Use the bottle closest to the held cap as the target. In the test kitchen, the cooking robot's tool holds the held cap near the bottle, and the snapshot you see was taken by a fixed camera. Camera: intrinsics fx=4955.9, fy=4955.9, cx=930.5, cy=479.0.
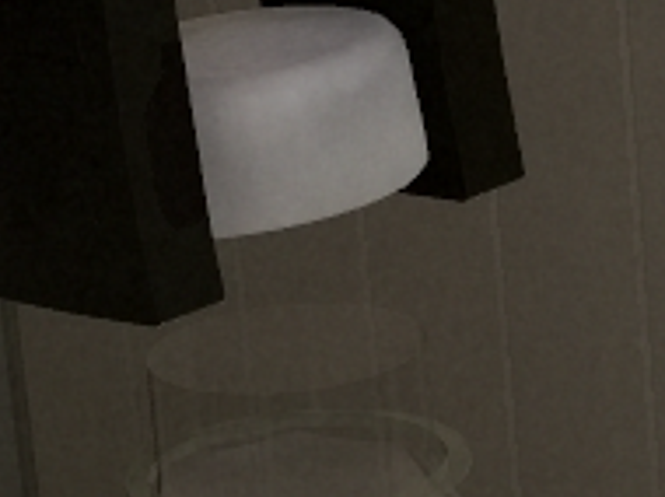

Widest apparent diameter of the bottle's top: 284 px
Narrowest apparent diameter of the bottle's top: 88 px
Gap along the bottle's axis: 13.0 mm
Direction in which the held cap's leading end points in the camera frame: [0.13, 0.94, 0.32]
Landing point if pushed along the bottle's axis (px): [267, 344]
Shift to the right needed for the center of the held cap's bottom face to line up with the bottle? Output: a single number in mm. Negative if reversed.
1.5
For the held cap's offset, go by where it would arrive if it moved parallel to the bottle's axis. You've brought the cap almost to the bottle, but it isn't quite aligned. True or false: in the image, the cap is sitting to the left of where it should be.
True
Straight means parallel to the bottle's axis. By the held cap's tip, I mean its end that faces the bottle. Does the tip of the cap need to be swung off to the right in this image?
No.
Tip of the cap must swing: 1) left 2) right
1
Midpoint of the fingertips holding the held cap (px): [251, 238]
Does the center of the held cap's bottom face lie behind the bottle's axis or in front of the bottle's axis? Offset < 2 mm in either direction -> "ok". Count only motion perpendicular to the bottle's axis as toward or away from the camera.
ok
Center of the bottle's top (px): [286, 347]
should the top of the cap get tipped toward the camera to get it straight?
yes
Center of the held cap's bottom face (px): [251, 189]
